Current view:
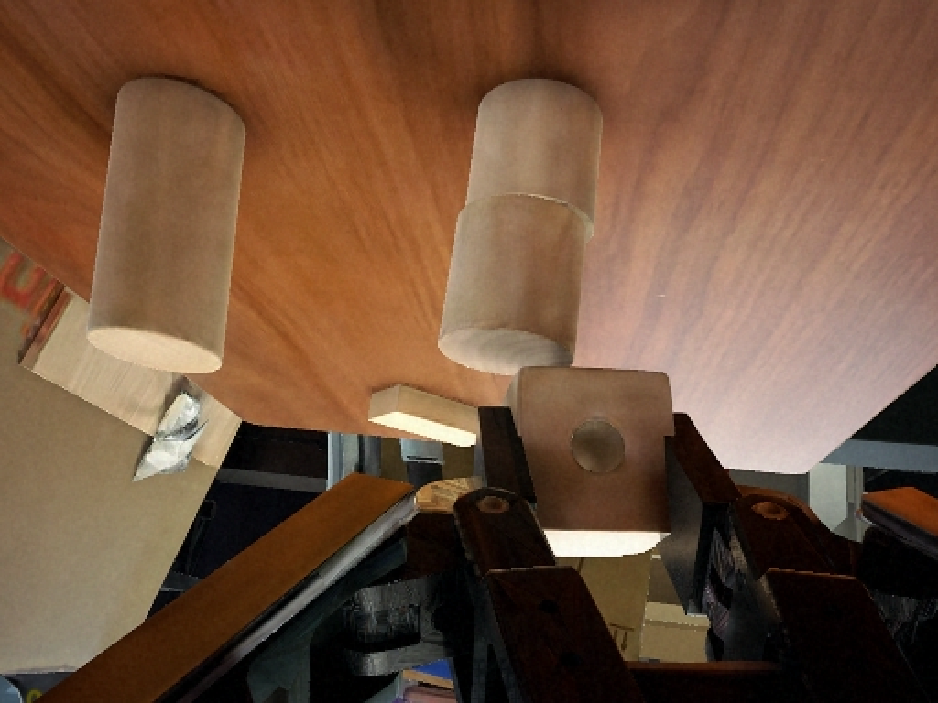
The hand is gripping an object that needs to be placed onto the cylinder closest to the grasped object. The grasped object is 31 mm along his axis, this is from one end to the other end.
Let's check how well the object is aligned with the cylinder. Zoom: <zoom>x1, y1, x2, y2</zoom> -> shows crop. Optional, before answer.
<zoom>320, 180, 840, 700</zoom>
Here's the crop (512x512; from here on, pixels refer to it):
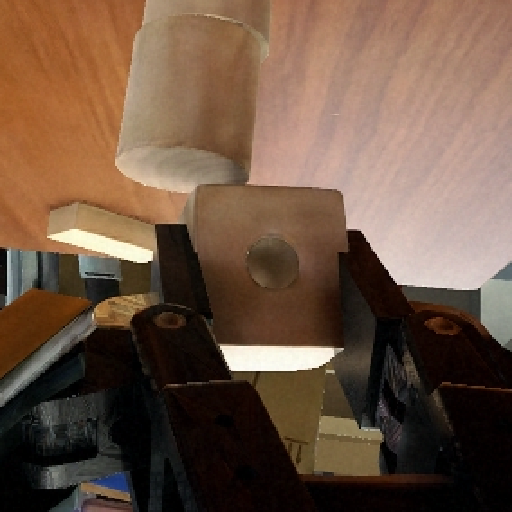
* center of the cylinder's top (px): [182, 172]
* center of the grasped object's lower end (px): [252, 209]
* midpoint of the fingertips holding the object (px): [252, 270]
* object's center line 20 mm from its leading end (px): [256, 306]
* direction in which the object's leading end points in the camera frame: [0.01, -0.93, 0.37]
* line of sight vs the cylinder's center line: 71°
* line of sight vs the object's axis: 71°
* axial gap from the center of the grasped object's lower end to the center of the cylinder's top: 0.0077 m
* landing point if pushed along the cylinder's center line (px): [255, 173]
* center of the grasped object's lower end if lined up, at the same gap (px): [178, 206]

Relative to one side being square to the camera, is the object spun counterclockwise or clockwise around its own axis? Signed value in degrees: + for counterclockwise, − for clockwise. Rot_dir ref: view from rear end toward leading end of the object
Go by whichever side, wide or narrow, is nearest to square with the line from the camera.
-13

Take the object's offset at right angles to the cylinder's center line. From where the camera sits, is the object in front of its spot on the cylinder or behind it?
in front

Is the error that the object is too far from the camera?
No

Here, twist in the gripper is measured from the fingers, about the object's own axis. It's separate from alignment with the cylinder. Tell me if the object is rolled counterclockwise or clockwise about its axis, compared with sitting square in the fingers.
clockwise

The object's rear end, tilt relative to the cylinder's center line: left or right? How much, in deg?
6° right

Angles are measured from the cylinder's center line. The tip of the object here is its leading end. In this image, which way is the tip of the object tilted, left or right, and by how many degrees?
Left, 6 degrees
